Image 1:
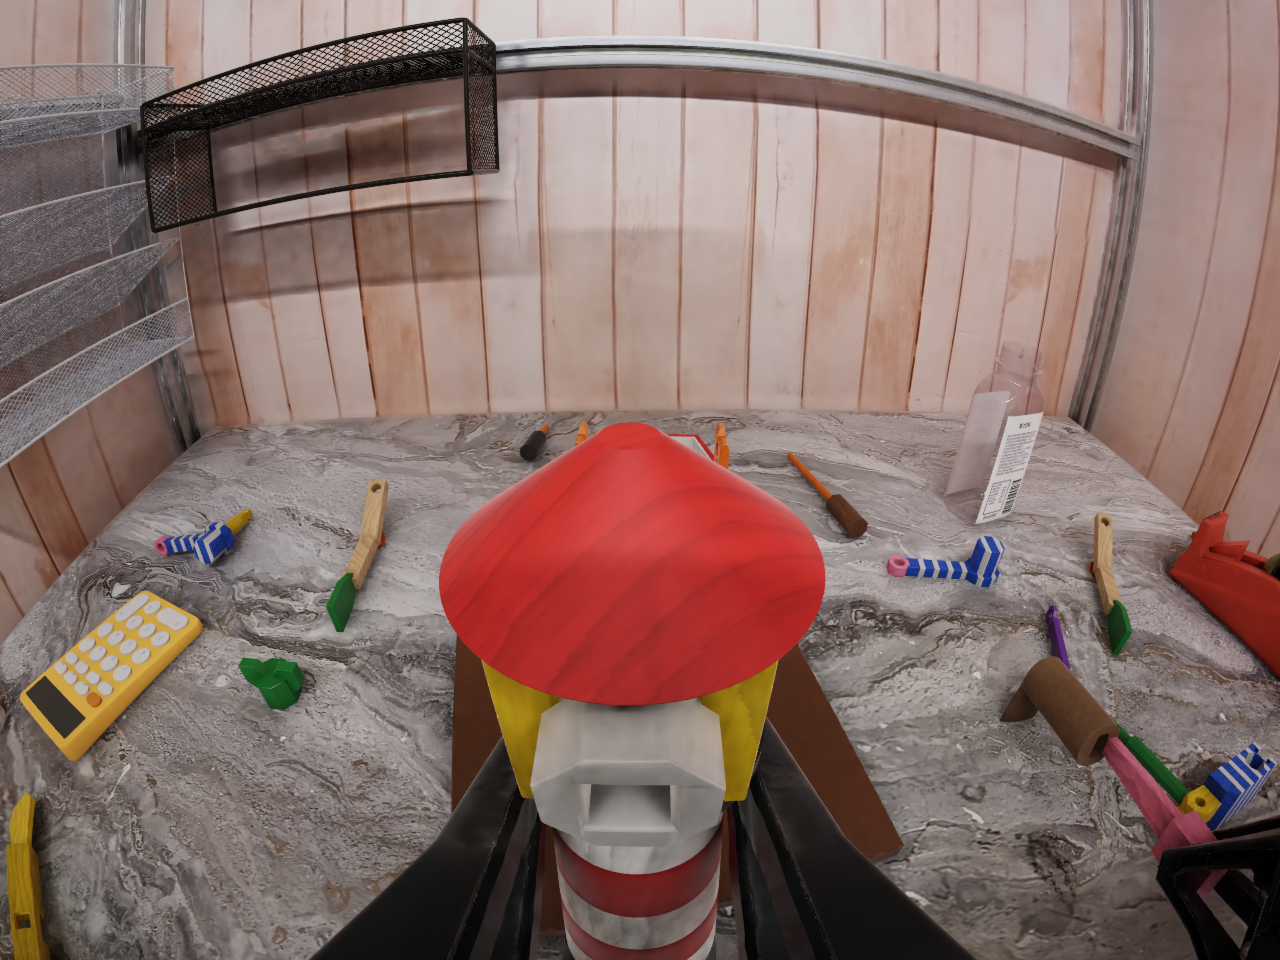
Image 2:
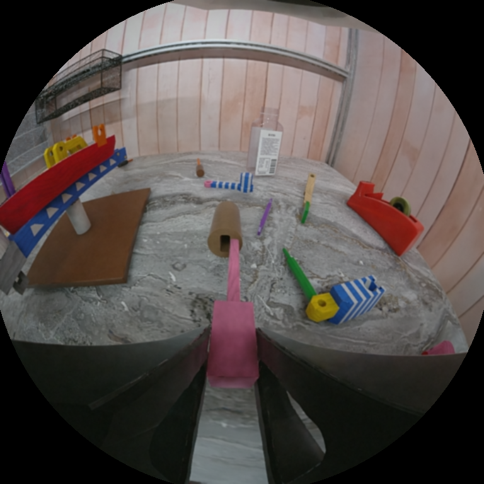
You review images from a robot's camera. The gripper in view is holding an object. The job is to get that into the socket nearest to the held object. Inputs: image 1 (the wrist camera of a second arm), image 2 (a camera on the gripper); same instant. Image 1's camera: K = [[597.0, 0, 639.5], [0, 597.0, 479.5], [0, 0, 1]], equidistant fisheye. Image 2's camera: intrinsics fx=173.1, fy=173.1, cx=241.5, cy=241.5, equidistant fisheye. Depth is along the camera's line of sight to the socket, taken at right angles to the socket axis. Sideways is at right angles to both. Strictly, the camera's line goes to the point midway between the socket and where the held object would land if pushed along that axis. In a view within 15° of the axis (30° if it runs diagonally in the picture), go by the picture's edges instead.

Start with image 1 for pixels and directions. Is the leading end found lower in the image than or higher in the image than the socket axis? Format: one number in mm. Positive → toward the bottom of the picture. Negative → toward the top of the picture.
-4.2
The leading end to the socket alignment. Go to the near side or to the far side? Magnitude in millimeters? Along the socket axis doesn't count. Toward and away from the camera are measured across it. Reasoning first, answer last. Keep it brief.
Image 1: leading end at (1108, 744), socket at (1098, 746)
Image 2: leading end at (234, 244), socket at (224, 243)
Let g be the gap along the axis, d the offset away from image 1's camera, and s the offset downward in image 1
s ≈ -4.2 mm
In image 1 it looks 2.9 mm out along the axis: 0.87 g + 0.5 d = 2.9
In image 2 it looks 6.7 mm across the axis (right is positive): 0.79 d - 0.61 s = 6.7
Solving: g = 0.3 mm, d = 5.2 mm
=> Near side, 5.2 mm
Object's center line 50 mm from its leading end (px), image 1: (1162, 814)
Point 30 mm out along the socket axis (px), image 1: (1130, 788)
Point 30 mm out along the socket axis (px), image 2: (223, 271)
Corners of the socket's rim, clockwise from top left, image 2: (219, 234), (230, 235), (229, 252), (220, 251)
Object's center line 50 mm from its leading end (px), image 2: (232, 297)
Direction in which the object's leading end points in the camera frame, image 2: [-0.02, -0.51, 0.86]
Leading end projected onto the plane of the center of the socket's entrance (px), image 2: (234, 244)
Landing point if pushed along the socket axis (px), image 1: (1108, 743)
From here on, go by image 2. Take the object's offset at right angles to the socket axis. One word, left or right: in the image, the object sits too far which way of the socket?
right
